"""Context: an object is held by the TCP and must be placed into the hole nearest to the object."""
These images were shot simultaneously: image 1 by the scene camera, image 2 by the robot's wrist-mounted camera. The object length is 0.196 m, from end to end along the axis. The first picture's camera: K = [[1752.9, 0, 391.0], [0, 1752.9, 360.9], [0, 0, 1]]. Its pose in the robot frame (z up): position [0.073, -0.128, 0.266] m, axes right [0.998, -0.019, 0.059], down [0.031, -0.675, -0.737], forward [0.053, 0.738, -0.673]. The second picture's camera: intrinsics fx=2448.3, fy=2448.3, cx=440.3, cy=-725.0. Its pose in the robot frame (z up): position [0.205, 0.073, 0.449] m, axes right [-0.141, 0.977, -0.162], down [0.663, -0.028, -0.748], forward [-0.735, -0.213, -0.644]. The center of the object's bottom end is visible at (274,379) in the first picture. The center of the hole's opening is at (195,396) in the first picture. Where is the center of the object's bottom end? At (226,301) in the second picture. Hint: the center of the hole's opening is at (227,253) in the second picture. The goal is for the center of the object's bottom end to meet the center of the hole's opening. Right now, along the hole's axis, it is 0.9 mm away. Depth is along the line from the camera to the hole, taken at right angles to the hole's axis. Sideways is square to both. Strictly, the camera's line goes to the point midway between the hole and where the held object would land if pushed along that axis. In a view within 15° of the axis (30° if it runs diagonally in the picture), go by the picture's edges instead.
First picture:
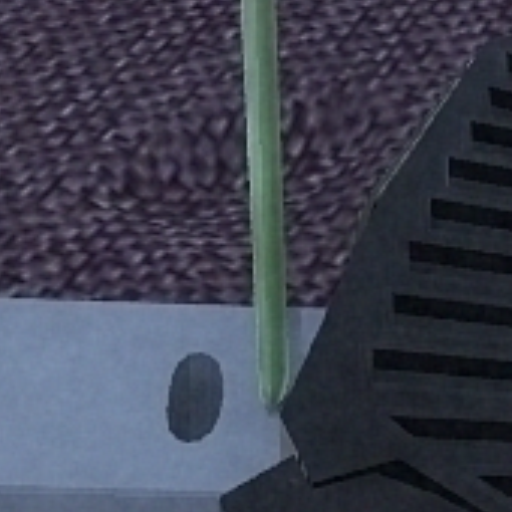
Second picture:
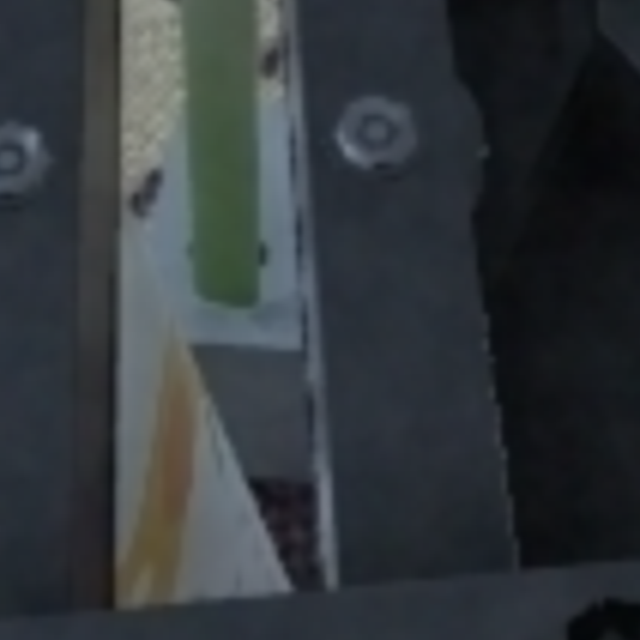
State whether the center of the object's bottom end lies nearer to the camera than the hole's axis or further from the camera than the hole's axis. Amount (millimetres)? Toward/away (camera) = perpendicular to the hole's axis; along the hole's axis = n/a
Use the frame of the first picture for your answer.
further, 1.1 mm

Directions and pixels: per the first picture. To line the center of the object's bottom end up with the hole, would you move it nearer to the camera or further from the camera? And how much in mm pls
nearer, 1.1 mm

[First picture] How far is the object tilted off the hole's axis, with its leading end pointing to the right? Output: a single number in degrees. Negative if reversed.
2.5

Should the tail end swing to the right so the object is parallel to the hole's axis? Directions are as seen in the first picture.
yes

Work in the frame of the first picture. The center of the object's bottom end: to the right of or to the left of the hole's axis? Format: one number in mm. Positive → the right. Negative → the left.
6.6

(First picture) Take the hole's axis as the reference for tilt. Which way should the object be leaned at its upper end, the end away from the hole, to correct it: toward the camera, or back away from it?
Toward the camera

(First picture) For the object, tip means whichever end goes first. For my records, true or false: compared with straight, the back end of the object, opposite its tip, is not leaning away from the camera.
False
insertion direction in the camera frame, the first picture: [-0.06, 0.74, 0.67]
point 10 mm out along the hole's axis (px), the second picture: (209,213)
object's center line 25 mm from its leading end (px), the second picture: (221,192)
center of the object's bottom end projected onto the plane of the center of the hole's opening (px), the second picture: (227,304)
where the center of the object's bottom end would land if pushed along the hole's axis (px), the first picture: (274,386)

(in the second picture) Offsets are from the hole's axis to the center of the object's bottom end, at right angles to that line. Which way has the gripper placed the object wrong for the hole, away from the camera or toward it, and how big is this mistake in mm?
Toward the camera, 6.2 mm.

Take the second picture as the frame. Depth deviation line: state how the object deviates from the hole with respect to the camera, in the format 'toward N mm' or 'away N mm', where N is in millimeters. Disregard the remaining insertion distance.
toward 6.2 mm
